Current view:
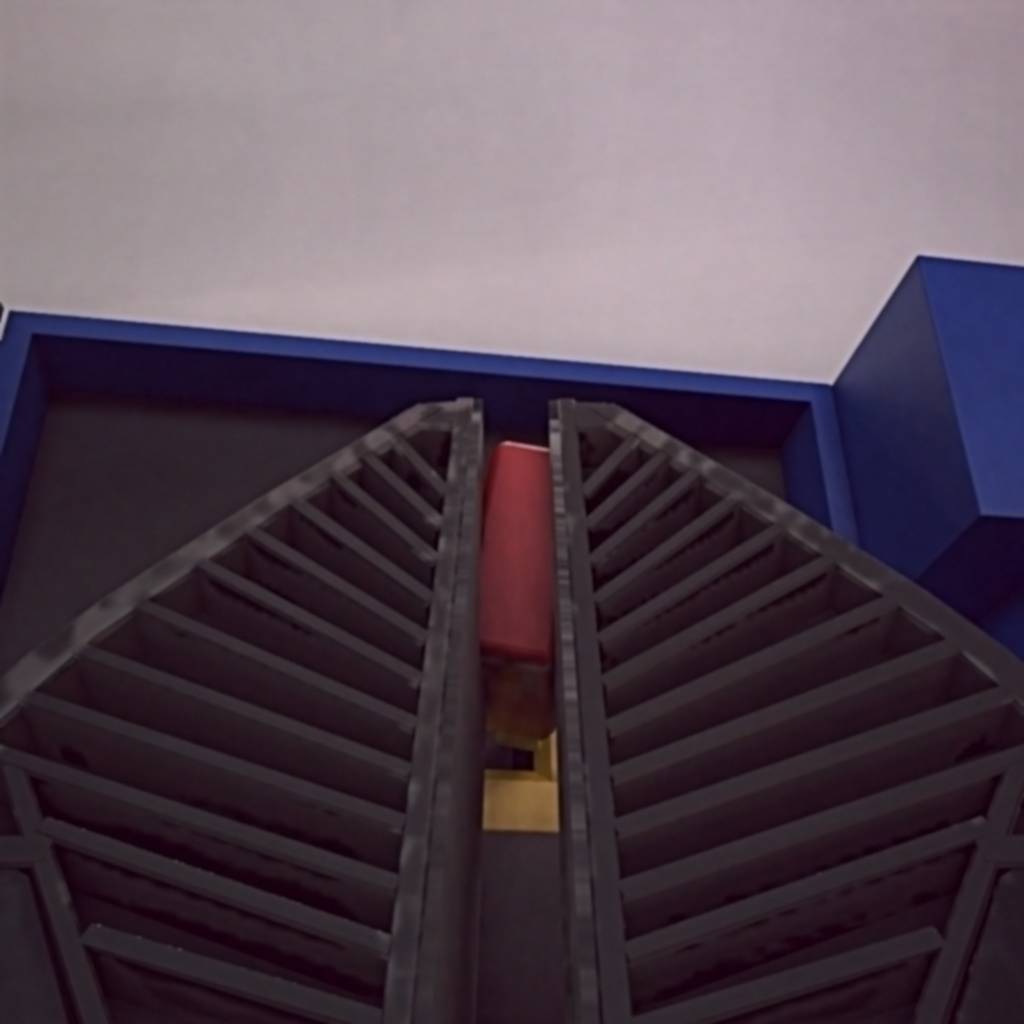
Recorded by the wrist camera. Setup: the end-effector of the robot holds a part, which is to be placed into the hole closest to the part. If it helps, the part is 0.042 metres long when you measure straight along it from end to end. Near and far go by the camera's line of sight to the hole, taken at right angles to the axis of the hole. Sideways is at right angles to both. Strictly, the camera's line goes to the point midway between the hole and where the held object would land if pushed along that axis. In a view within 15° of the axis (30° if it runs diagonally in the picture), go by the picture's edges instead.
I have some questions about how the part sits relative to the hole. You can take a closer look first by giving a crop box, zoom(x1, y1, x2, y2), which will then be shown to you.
zoom(390, 500, 810, 920)
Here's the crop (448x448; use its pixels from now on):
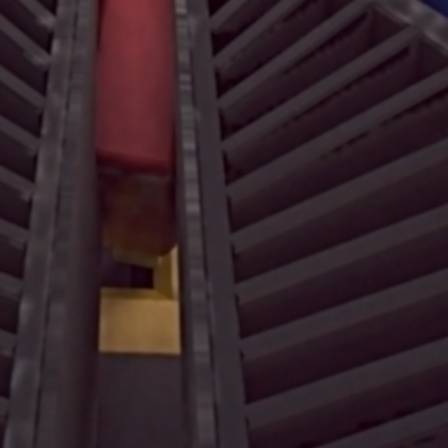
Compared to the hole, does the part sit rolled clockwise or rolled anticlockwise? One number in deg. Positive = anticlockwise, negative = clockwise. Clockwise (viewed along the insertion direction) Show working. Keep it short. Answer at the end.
Across its leading end, its midline runs from [125, 202] to [170, 210]
Matched to the hole, that would run from [124, 206] to [170, 206]
So it's rolled about 11° clockwise
Answer: -11
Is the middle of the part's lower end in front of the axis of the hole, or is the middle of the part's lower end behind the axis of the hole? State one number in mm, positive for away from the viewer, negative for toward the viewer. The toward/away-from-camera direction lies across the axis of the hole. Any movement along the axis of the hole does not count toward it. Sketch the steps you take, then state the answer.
Leading end at [147, 206], hole at [126, 219]
Gap along the axis ≈ 2.7 mm
Pushed straight in, it lands at [143, 216]
Its miss has a component of 9.6 px away from the viewer
Scale that way ≈ 9.6 px/mm
Offset = 9.6 / 9.6 = 1.0 mm
Answer: +1.0
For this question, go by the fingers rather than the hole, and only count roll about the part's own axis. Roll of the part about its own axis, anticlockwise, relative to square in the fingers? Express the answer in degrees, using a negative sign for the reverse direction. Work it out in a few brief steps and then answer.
Across its leading end, its midline runs from [125, 202] to [170, 210]
Square in the fingers, that would run from [124, 206] to [170, 206]
So it's rolled about 11° clockwise
Answer: -11
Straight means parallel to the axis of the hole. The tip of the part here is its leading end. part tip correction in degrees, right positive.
-6
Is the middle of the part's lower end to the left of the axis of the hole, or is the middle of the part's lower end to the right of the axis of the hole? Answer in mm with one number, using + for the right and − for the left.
+1.4
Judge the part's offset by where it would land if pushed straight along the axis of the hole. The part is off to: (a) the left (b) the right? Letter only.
b
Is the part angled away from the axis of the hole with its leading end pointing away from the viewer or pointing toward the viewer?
Away
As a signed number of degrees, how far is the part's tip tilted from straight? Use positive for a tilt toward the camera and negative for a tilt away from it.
-11°
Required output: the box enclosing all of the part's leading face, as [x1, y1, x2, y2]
[113, 145, 180, 269]
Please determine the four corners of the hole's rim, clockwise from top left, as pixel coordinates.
[87, 147], [163, 152], [166, 294], [85, 291]
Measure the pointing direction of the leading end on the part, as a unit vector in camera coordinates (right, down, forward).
[0.02, 0.39, 0.92]
